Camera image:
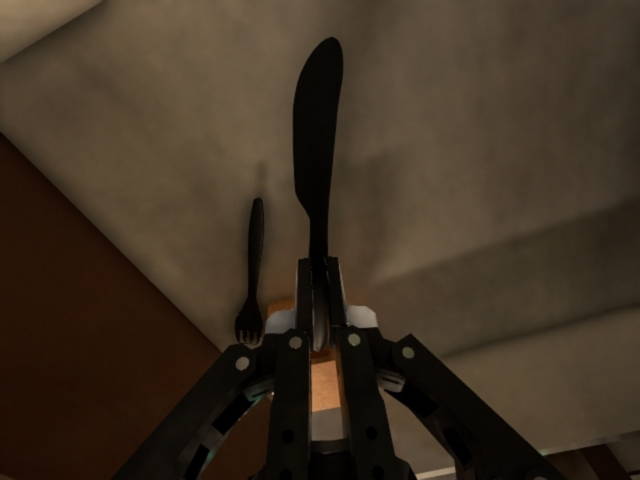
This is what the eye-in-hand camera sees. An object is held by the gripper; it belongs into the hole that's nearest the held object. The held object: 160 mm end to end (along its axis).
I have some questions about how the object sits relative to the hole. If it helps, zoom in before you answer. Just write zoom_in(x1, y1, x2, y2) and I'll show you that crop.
zoom_in(280, 270, 380, 370)
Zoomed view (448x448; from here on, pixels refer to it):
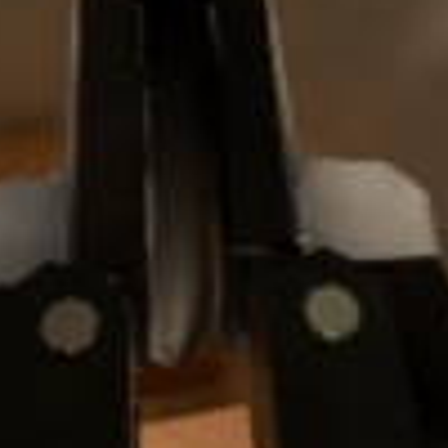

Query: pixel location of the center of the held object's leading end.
(168, 358)

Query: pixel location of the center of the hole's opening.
(170, 378)

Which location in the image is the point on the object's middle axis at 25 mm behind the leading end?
(168, 235)

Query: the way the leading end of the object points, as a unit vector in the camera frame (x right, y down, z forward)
[0.00, 0.83, 0.56]

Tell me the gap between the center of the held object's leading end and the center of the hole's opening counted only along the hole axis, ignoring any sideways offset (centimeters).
0.36

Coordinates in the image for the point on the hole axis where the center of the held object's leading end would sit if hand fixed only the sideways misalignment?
(164, 362)

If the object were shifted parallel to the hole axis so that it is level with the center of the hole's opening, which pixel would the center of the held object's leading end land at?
(174, 373)

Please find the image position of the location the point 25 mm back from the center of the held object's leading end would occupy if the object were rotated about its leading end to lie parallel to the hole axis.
(125, 239)

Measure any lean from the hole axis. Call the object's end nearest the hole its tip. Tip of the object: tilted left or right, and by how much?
Left by 12.1°

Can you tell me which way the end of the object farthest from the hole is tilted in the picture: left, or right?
Right
